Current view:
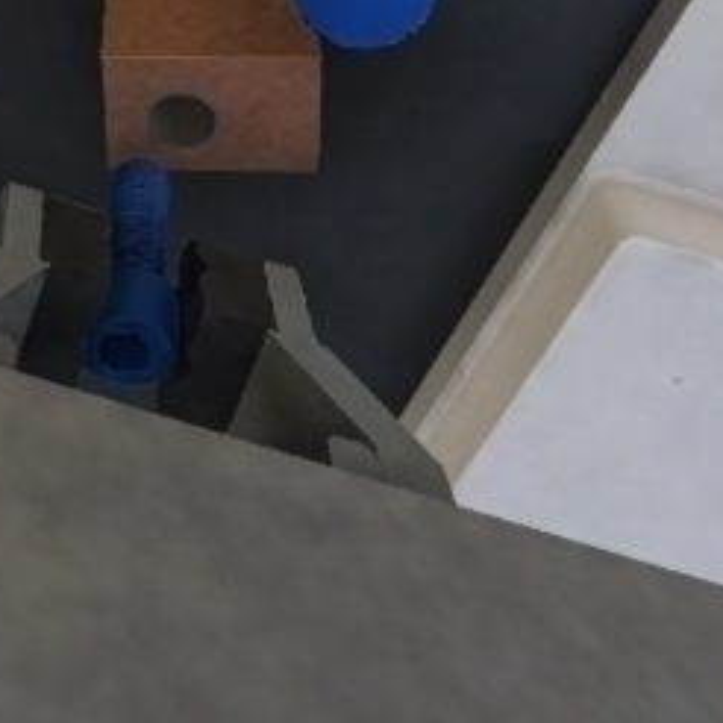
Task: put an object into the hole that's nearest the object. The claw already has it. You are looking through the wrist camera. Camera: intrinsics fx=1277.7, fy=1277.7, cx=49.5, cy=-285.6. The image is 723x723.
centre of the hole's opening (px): (181, 121)
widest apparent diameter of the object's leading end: 57 px
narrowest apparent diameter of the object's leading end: 41 px
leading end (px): (141, 179)
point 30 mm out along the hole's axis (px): (183, 284)
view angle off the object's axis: 48°
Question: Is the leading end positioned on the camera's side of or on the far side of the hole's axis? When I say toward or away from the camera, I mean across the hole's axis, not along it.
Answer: far side
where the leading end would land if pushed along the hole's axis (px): (142, 146)
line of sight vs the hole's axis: 41°
